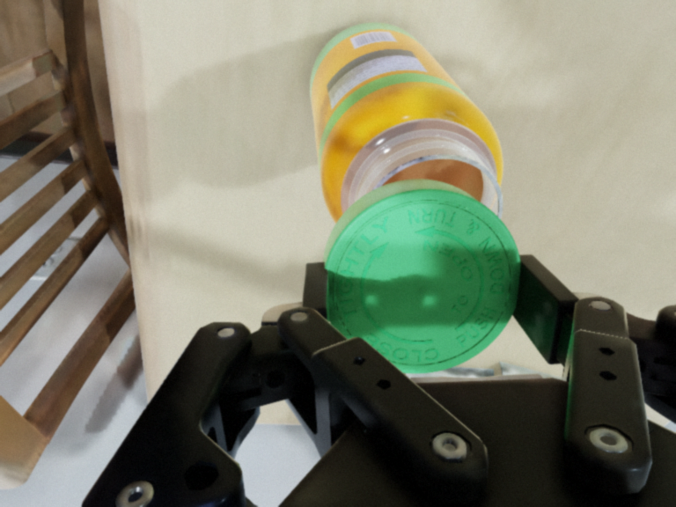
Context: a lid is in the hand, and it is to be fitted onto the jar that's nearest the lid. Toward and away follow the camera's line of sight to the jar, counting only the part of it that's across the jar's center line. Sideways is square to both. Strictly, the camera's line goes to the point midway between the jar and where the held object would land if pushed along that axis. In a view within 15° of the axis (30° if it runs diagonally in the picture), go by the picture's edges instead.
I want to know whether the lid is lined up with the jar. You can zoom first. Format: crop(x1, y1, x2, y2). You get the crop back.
crop(280, 60, 610, 390)
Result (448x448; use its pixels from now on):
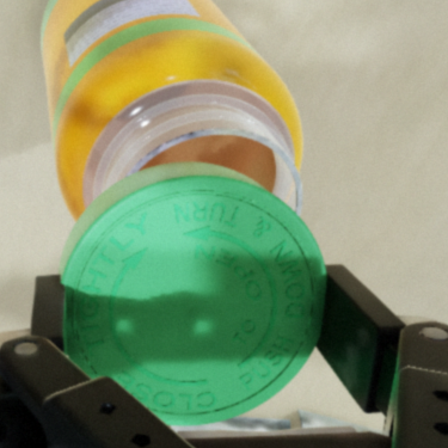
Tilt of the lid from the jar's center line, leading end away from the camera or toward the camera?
Away
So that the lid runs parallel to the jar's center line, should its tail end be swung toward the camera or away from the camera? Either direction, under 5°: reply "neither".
Away
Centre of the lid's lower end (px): [180, 284]
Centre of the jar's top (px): [205, 220]
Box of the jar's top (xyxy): [108, 130, 302, 293]
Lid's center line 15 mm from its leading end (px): [190, 305]
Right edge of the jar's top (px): [303, 183]
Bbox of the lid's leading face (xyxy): [57, 161, 303, 392]
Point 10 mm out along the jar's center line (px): [213, 238]
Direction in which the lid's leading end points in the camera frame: [-0.02, -0.32, 0.95]
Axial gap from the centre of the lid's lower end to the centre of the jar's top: 25.4 mm
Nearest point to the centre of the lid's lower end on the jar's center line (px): [227, 271]
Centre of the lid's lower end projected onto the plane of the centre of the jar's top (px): [164, 232]
